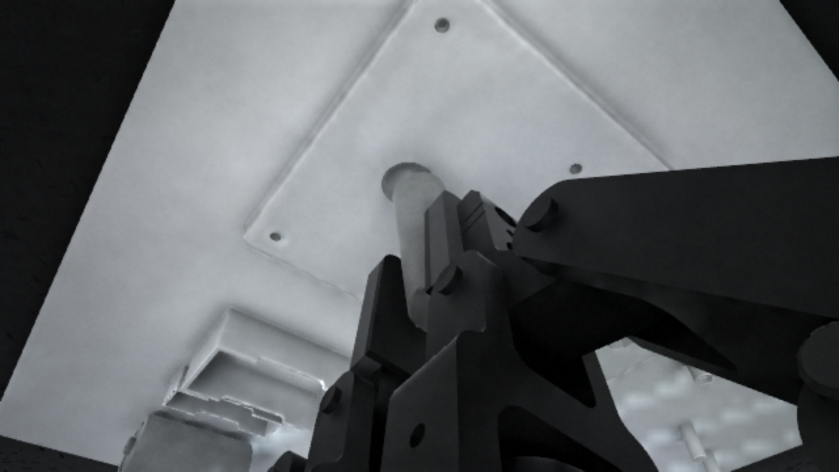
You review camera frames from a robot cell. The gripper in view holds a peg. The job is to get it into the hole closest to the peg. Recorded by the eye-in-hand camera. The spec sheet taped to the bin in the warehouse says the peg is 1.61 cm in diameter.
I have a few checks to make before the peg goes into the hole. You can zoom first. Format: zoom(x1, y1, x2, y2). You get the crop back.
zoom(340, 100, 480, 240)
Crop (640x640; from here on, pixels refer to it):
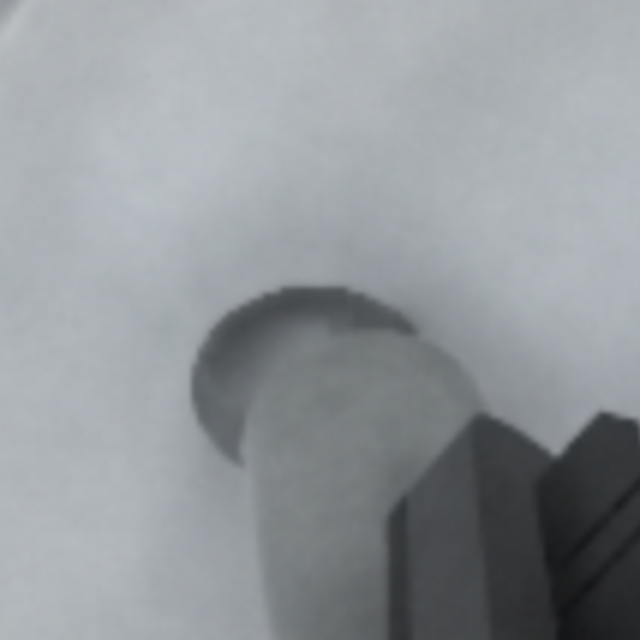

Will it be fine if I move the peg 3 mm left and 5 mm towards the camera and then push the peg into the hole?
Not yet. That move goes the wrong way. Swing the peg's rear end 6 degrees left and 8 degrees away from the camera, pivoting on its leading end. Move the peg 3 mm left and 5 mm away from the camera. Then slide it straight in.

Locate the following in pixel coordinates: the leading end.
(366, 439)

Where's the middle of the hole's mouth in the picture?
(315, 392)

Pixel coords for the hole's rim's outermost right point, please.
(437, 392)

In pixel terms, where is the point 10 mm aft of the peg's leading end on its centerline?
(384, 518)

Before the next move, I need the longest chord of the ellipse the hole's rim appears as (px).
244 px

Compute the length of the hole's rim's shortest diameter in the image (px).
200 px

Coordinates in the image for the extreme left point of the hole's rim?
(192, 393)

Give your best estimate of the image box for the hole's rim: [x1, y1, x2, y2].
[192, 288, 437, 489]

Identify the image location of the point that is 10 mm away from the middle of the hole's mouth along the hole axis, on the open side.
(314, 479)

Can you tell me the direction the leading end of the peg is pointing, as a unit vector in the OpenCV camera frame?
[-0.11, -0.55, 0.83]

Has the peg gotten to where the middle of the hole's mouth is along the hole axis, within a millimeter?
No

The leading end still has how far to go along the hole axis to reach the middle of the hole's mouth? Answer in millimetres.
13 mm

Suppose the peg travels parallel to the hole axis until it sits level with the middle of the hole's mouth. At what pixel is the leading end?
(364, 329)
